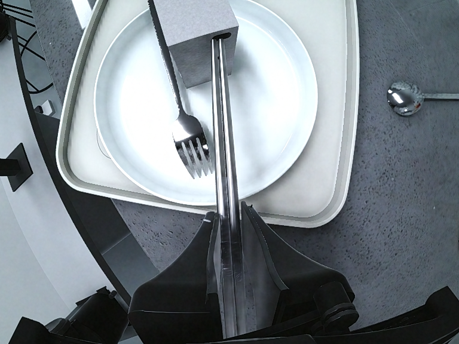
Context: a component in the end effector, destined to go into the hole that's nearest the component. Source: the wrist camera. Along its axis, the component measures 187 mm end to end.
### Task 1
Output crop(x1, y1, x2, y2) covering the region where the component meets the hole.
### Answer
crop(170, 10, 270, 110)
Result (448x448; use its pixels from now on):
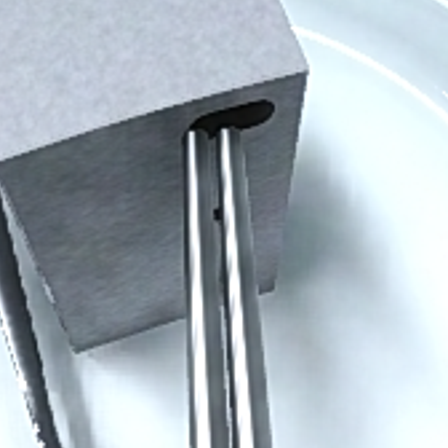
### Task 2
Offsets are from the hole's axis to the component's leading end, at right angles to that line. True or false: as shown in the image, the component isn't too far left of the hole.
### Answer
False
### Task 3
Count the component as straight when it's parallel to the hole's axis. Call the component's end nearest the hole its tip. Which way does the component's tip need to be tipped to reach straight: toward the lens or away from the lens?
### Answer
Toward the lens, by 2°.
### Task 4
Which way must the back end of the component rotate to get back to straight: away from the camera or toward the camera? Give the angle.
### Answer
Away from the camera, 2°
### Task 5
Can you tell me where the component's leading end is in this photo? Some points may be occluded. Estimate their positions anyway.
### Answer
(211, 131)
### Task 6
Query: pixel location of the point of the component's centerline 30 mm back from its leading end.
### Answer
(225, 359)
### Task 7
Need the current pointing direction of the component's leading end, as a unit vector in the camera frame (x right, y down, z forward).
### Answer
[-0.06, -1.00, -0.06]
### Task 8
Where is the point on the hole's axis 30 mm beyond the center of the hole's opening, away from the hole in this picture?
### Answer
(312, 330)
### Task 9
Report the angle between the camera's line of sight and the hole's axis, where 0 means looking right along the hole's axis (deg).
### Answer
62 degrees
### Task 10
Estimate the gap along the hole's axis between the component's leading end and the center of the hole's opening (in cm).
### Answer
0.17 cm
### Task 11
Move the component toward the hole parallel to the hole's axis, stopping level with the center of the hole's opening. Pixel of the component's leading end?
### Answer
(207, 120)
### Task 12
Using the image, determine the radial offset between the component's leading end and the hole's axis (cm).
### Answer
0.34 cm
